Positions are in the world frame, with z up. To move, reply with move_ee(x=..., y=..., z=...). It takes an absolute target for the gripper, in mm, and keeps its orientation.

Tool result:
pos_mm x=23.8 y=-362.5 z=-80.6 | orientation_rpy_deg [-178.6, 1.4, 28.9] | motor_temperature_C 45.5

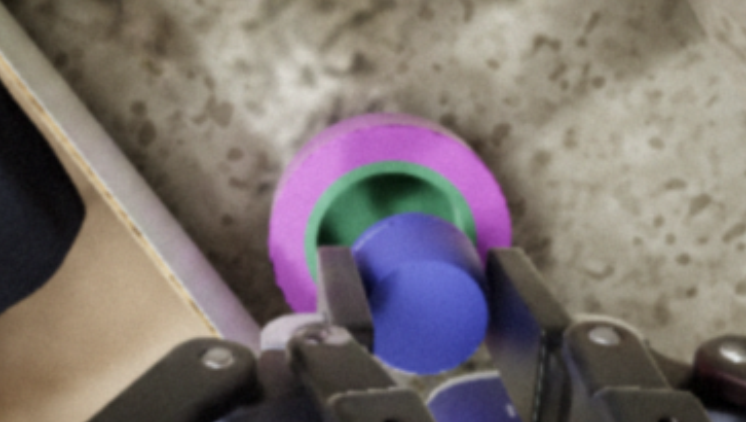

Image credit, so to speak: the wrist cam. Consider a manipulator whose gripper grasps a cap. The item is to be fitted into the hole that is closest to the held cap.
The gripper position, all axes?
x=23.8 y=-362.5 z=-80.6
